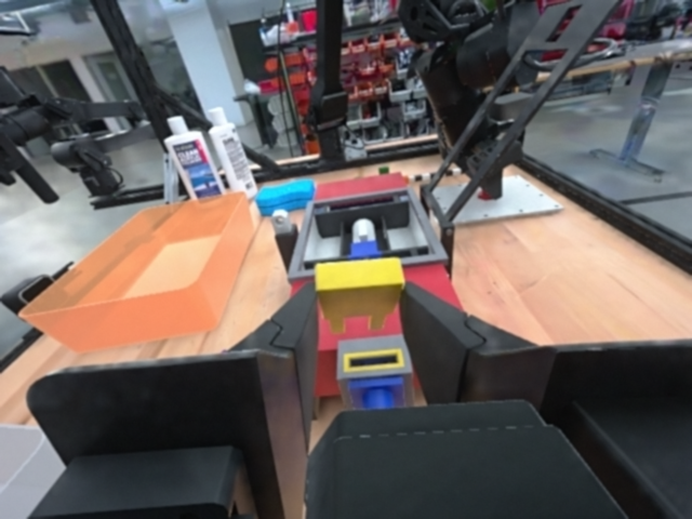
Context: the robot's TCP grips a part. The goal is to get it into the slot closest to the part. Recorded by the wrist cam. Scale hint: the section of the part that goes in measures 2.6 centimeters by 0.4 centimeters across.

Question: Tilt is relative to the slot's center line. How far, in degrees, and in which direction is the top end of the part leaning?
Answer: 5° to the right
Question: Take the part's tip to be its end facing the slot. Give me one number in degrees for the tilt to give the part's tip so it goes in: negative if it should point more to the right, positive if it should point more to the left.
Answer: -5°
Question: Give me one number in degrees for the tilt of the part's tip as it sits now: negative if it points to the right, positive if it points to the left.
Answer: +5°
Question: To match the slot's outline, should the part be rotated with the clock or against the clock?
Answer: with
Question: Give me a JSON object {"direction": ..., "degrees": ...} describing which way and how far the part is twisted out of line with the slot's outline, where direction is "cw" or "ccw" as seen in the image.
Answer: {"direction": "ccw", "degrees": 3}
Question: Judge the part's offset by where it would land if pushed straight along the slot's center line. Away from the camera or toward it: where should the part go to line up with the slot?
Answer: Away from it
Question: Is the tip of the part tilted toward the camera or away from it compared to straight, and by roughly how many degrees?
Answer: Away from the camera, 24°
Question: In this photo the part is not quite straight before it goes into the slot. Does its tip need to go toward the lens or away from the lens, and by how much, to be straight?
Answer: Toward the lens, 24°
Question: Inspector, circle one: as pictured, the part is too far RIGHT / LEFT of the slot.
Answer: Left
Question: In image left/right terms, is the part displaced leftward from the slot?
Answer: Yes
